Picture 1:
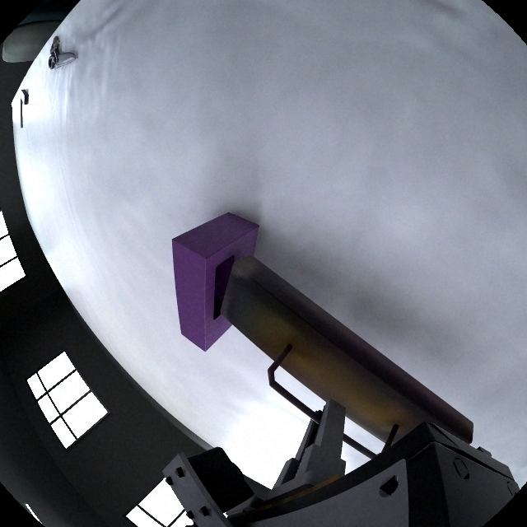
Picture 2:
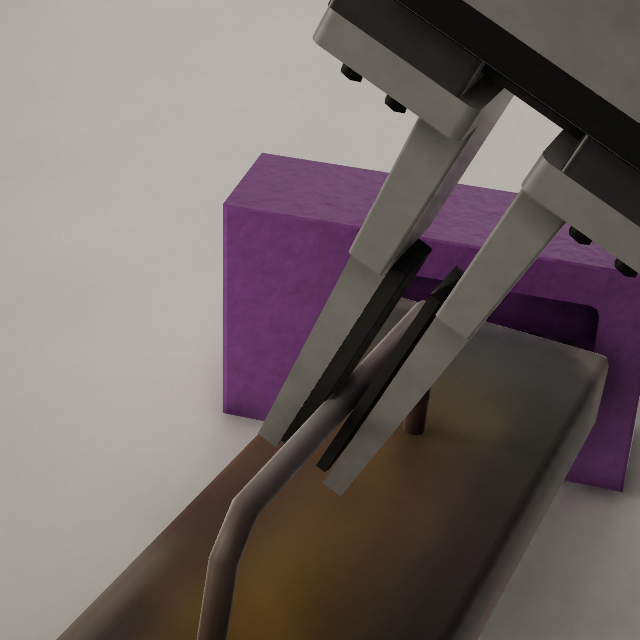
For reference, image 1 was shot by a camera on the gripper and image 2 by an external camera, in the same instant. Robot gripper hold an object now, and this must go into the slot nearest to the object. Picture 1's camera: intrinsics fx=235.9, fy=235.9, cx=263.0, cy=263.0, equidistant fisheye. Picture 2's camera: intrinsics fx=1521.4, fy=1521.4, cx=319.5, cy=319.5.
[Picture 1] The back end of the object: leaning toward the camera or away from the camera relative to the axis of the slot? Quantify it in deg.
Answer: 0 degrees

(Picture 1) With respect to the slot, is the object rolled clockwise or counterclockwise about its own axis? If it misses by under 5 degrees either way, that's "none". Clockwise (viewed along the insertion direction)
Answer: none

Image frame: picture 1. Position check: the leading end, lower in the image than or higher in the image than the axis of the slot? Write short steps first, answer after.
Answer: Leading end at (233, 284), slot at (223, 289)
Gap along the axis ≈ 6.4 mm
Pushed straight in, it lands at (227, 281)
Its miss has a component of 9.2 px up in the image
Scale that way ≈ 1.22 px/mm
Offset = 9.2 / 1.22 = 7.5 mm
Answer: higher

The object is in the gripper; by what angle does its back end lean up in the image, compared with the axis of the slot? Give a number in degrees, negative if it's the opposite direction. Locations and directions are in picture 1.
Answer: -10

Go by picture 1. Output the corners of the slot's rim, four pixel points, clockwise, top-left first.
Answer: (215, 266), (235, 253), (229, 306), (213, 321)

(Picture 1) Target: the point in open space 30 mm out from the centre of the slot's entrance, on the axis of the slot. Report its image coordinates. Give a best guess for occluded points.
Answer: (253, 307)

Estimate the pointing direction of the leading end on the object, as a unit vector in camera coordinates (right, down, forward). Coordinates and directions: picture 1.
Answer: [-0.75, -0.56, 0.35]

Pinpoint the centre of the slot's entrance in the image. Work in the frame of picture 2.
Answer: (477, 325)

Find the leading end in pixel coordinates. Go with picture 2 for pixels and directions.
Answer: (493, 357)

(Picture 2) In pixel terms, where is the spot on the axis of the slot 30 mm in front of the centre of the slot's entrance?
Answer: (453, 387)

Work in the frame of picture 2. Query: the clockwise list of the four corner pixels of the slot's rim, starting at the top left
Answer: (365, 266), (600, 307), (588, 383), (361, 342)

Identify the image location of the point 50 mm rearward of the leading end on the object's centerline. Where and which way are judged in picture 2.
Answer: (431, 440)

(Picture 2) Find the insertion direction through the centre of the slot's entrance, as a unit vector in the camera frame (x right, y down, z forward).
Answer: [0.28, -0.50, 0.82]

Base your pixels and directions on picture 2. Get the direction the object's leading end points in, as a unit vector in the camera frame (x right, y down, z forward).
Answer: [0.38, -0.36, 0.85]

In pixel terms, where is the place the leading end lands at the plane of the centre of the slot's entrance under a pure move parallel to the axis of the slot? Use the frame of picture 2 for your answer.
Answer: (498, 344)

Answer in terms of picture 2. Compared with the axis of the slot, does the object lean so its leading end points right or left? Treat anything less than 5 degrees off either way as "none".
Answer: right
